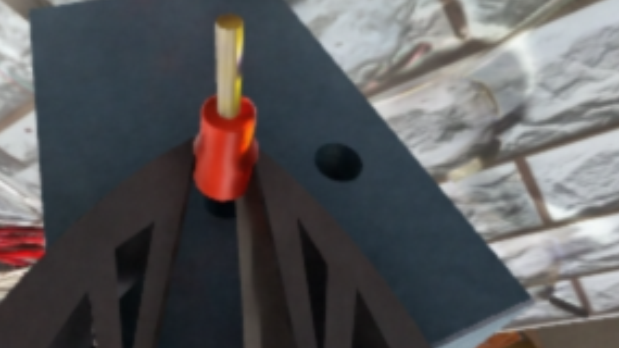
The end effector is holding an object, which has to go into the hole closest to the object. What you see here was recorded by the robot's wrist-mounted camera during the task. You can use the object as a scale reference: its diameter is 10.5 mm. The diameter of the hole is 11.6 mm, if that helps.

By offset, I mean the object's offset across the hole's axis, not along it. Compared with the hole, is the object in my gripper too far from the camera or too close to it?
It's too close to the camera.
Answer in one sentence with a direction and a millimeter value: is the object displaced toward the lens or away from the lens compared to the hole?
It is displaced 9.8 mm toward the lens.
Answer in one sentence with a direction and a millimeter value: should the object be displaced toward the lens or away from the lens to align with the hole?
It should be displaced 9.8 mm away from the lens.
